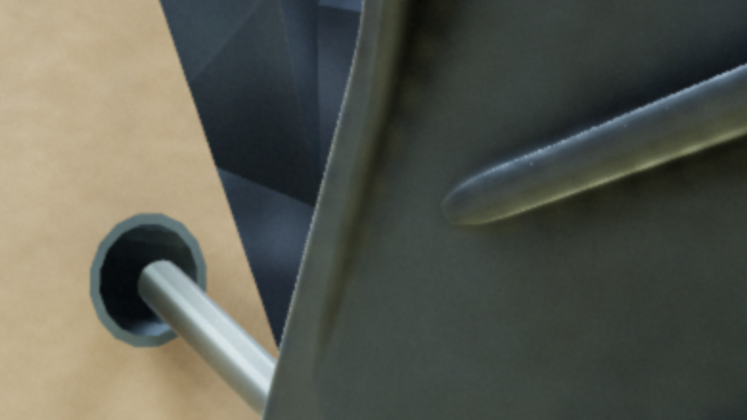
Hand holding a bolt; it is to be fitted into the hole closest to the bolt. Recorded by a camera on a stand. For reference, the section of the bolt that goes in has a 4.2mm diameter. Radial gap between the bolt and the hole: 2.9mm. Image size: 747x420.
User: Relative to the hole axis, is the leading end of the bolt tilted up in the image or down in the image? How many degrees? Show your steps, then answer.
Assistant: Leading end at (154, 277)
20 mm back along its center line: (252, 373)
If it were straight, that would be at (270, 294)
The difference has a component of 81.0 px down in the image
At about 12.2 px/mm, that's 81.0 / 12.2 = 6.6 mm
Its rear end leans asin(6.6 / 20) = 19° that way, so its leading end points up in the image
Answer: up, 19°

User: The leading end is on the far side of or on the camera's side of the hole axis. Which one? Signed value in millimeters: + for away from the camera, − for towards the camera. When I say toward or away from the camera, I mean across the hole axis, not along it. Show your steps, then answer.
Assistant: Leading end at (154, 277), hole at (148, 280)
Gap along the axis ≈ 1.1 mm
Pushed straight in, it lands at (148, 276)
Its miss has a component of 0.9 px towards the camera
Scale that way ≈ 9.58 px/mm
Offset = 0.9 / 9.58 = 0.1 mm
Answer: -0.1
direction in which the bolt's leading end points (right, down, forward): [-0.42, -0.27, 0.87]
